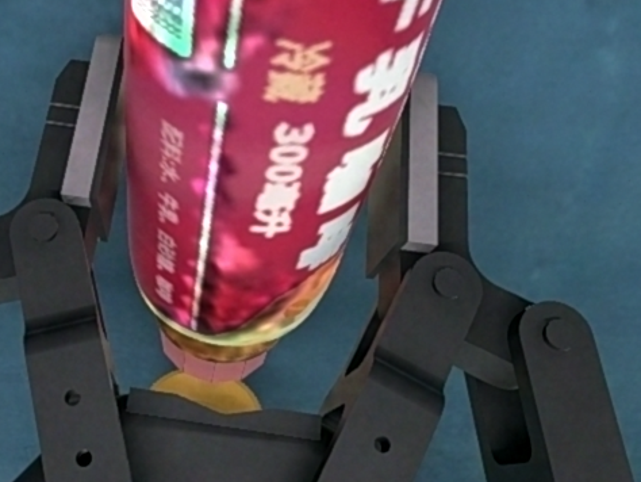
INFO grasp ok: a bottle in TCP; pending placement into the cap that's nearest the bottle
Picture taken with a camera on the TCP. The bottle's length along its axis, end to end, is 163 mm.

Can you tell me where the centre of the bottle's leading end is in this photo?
(214, 333)

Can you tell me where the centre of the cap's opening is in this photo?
(202, 410)

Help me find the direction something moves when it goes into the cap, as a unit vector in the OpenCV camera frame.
[-0.07, 0.82, 0.57]

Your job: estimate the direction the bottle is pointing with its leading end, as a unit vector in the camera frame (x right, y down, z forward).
[-0.05, 0.64, 0.77]

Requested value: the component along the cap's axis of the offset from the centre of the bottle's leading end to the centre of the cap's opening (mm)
29.8 mm

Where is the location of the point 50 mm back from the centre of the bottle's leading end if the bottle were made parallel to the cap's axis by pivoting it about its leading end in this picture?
(236, 187)

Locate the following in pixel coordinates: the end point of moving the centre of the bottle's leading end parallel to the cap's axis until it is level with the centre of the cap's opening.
(204, 402)

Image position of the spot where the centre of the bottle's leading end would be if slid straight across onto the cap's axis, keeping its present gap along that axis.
(213, 341)

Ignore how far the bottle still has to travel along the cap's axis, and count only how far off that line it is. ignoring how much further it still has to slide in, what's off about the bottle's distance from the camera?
it's too far

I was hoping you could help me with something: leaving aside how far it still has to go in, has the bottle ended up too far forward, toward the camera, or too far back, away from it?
back

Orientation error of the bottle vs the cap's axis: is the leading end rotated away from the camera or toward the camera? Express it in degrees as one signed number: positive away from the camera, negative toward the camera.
+15

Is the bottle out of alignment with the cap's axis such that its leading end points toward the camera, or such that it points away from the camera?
Away
